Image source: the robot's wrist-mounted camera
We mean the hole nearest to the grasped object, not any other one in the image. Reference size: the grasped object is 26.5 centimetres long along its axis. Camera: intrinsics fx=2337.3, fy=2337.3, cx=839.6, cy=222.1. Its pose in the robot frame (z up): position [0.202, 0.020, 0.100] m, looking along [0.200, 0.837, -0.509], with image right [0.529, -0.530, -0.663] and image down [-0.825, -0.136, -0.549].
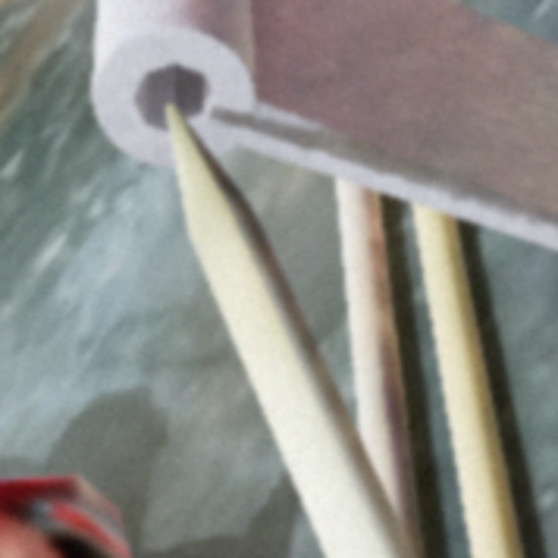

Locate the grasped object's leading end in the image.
[170, 107]

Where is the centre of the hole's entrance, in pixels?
[174, 99]

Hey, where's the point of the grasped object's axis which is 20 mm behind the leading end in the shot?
[241, 264]

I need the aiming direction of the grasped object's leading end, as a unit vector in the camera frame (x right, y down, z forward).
[-0.44, -0.57, 0.69]

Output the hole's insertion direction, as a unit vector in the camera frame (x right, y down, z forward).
[-0.24, -0.49, 0.84]

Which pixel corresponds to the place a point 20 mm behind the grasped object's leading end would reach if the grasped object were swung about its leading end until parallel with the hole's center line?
[170, 240]

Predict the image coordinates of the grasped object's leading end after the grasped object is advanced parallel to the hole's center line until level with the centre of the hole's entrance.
[170, 100]

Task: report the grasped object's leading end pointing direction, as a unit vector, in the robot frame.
[0.38, 0.89, 0.25]

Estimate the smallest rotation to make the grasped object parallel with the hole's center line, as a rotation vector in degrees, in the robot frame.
[-13, 6, -3]

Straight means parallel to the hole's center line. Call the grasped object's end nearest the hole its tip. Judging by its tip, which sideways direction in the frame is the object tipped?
Left

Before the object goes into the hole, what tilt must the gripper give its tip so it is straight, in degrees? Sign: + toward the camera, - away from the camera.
-6.7°

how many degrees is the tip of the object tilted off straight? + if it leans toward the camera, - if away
+6.7°
